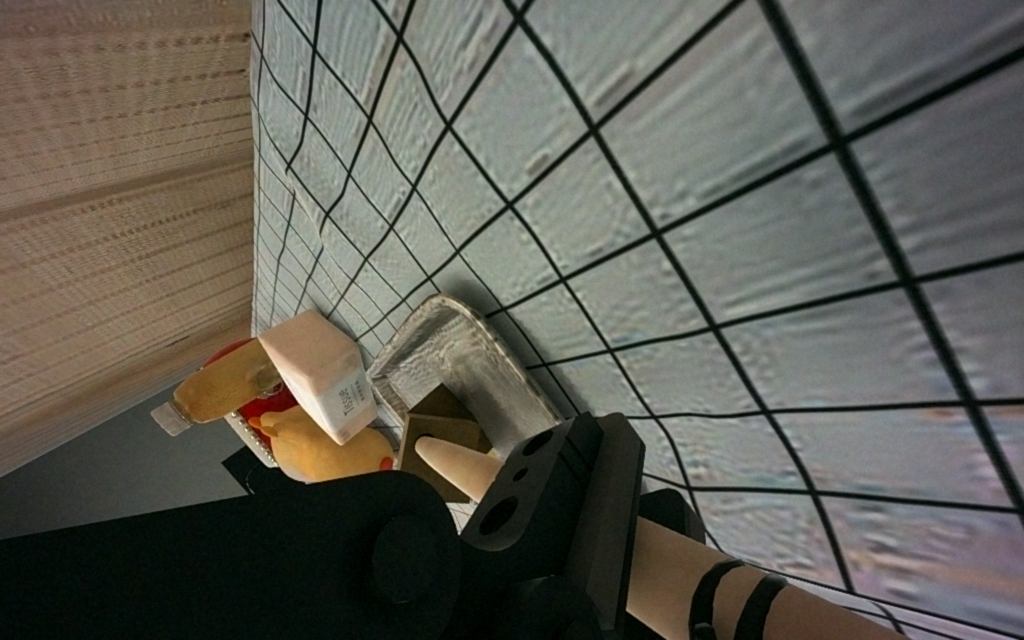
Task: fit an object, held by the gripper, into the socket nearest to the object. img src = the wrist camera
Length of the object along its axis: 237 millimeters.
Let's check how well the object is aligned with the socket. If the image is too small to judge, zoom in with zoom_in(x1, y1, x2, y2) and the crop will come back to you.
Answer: zoom_in(380, 410, 480, 510)
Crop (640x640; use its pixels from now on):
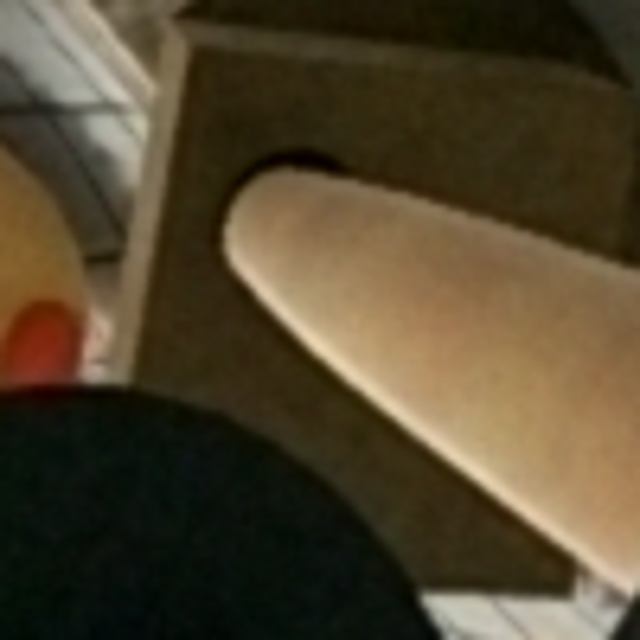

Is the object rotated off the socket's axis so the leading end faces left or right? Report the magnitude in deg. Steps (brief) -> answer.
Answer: Leading end at [284, 228]
50 mm back along its center line: [382, 282]
If it were straight, that would be at [342, 317]
The difference has a component of 39.4 px right
At about 12.68 px/mm, that's 39.4 / 12.68 = 3.1 mm
Its tail end leans asin(3.1 / 50) = 4° that way, so its leading end points left
Final answer: Left, 4°

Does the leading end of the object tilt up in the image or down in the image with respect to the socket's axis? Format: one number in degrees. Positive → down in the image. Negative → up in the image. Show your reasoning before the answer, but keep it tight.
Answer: Leading end at [284, 228]
50 mm back along its center line: [382, 282]
If it were straight, that would be at [342, 317]
The difference has a component of 32.5 px up in the image
At about 13.15 px/mm, that's 32.5 / 13.15 = 2.5 mm
Its tail end leans asin(2.5 / 50) = 3° that way, so its leading end points down in the image
Final answer: +3
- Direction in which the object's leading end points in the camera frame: [-0.37, 0.22, 0.90]
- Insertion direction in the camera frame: [-0.31, 0.17, 0.93]
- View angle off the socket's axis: 10°

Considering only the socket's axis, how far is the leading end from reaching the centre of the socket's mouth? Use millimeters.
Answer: Can't tell exactly when looking along the axis: roughly 0 to 15 mm. A side view would settle it.
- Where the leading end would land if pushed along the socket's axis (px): [282, 224]
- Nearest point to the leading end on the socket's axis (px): [301, 230]
